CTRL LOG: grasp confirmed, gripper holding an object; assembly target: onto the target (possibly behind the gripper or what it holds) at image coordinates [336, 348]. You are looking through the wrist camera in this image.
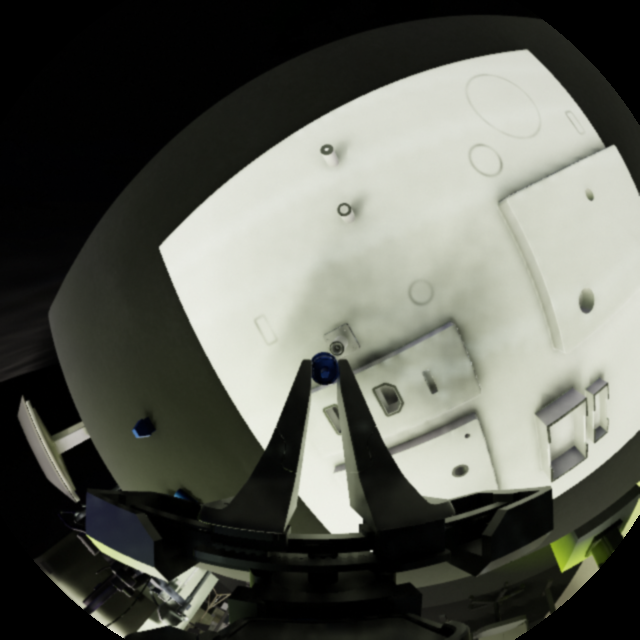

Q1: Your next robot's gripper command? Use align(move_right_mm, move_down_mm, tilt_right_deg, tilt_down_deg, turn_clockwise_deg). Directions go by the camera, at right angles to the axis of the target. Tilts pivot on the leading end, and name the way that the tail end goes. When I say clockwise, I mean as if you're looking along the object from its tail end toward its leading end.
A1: align(3.9, -5.2, -15, 9, 0)
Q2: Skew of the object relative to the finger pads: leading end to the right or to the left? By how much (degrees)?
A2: 0°
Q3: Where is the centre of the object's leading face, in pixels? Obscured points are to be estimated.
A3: (323, 365)
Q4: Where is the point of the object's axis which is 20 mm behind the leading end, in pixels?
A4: (325, 373)
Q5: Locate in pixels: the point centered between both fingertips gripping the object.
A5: (321, 363)
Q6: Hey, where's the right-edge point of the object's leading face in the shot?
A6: (337, 366)
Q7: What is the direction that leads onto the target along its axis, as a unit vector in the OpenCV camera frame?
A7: [0.24, -0.15, 0.96]
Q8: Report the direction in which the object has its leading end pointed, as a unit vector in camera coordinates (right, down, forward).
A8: [-0.02, -0.01, 1.00]
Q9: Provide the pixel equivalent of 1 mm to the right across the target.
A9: 1.8
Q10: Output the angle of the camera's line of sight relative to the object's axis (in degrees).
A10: 11°
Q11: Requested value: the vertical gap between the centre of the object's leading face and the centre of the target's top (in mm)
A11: 15 mm
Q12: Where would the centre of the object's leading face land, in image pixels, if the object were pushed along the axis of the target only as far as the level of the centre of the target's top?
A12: (329, 357)
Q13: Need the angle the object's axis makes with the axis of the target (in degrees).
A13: 17°
